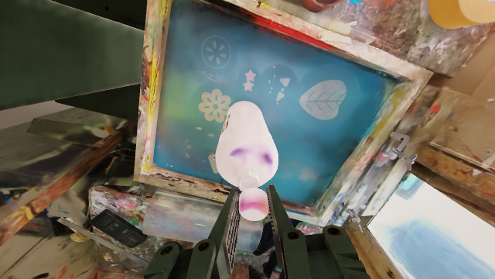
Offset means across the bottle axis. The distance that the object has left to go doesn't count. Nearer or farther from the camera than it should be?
farther
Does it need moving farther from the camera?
No.
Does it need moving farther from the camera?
No.
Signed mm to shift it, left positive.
4.5 mm
